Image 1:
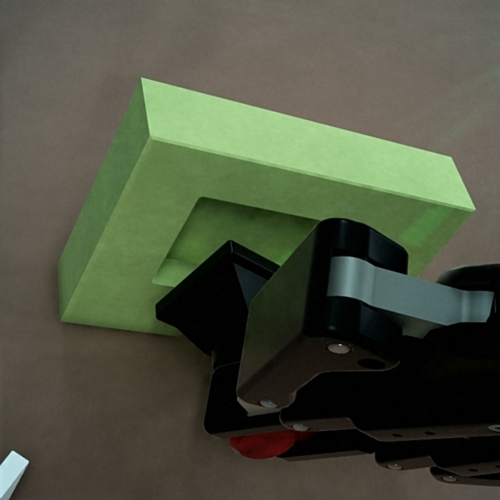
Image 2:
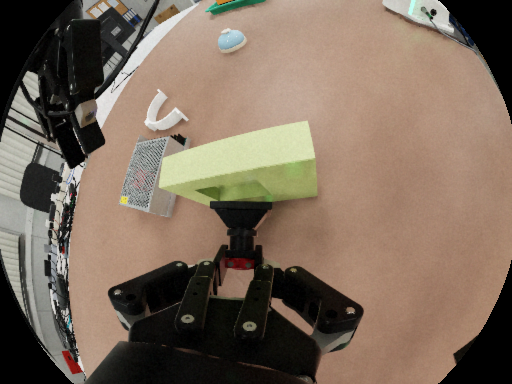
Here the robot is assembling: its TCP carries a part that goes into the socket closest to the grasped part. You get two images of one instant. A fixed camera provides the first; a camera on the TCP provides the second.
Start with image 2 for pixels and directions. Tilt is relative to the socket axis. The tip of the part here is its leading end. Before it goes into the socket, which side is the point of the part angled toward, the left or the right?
It's angled toward the right.

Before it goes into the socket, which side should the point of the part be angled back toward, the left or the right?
It should be angled back toward the left.

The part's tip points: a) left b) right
b

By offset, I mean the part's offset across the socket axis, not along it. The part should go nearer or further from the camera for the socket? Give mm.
Nearer, 9.5 mm.

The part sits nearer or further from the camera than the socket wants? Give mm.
Further, 9.5 mm.

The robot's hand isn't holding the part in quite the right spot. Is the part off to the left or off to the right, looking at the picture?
It's off to the right.

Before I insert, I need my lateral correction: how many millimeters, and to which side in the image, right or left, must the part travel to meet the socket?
7.2 mm, left
